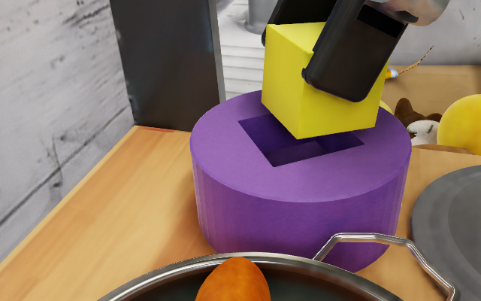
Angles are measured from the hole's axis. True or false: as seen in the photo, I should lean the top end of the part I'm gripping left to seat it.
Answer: True
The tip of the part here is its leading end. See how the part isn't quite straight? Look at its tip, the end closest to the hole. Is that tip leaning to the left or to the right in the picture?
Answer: Left
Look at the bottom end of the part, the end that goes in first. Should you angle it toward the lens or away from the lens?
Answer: away
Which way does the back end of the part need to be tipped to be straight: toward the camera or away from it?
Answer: The back end needs to be tipped toward the camera.
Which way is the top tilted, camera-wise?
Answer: Away from the camera.
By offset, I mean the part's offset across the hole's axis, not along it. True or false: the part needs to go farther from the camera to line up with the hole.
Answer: False
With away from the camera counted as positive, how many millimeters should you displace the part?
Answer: -3 mm
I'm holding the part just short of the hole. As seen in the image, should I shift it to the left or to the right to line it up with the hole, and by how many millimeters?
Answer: To the left, 6 mm
